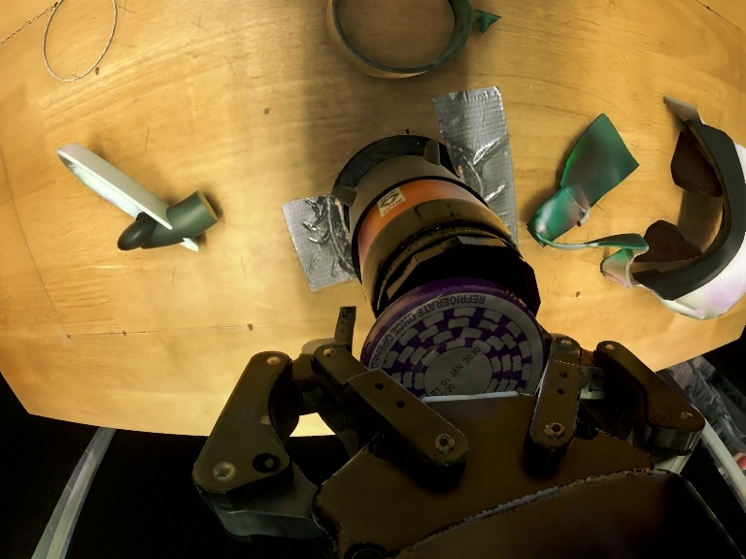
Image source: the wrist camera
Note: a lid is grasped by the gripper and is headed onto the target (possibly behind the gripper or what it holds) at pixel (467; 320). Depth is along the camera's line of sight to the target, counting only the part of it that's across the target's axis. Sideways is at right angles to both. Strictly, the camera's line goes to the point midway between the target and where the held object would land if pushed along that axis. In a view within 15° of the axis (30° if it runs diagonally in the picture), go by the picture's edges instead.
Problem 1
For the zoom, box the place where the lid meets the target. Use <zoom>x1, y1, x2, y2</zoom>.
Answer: <zoom>220, 179, 600, 559</zoom>
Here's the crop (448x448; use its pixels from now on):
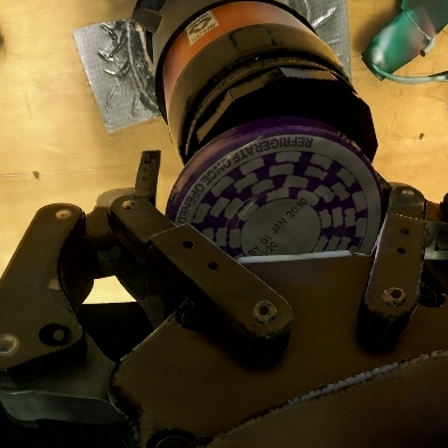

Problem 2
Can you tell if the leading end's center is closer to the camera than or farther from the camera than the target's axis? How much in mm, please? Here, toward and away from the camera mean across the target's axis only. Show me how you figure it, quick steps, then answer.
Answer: Leading end at (275, 221), target at (291, 166)
Gap along the axis ≈ 9.0 mm
Pushed straight on, it lands at (268, 202)
Its miss has a component of 23.1 px farther from the camera
Scale that way ≈ 2.39 px/mm
Offset = 23.1 / 2.39 = 9.7 mm
Answer: 9.7 mm farther

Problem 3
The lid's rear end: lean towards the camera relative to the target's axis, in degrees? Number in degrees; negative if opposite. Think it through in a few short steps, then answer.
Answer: Leading end at (275, 221)
10 mm back along its center line: (282, 238)
If it were straight, that would be at (283, 243)
The difference has a component of 4.5 px closer to the camera
At about 2.29 px/mm, that's 4.5 / 2.29 = 2.0 mm
Its rear end leans asin(2.0 / 10) = 12° that way, so its leading end points farther from the camera
Answer: 12

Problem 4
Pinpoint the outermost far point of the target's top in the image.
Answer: (314, 226)

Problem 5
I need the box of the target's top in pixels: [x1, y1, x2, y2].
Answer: [195, 76, 377, 236]

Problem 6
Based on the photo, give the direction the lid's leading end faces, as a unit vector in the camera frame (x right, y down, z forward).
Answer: [-0.02, -0.29, 0.96]

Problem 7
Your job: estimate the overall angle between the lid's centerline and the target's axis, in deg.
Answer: 11
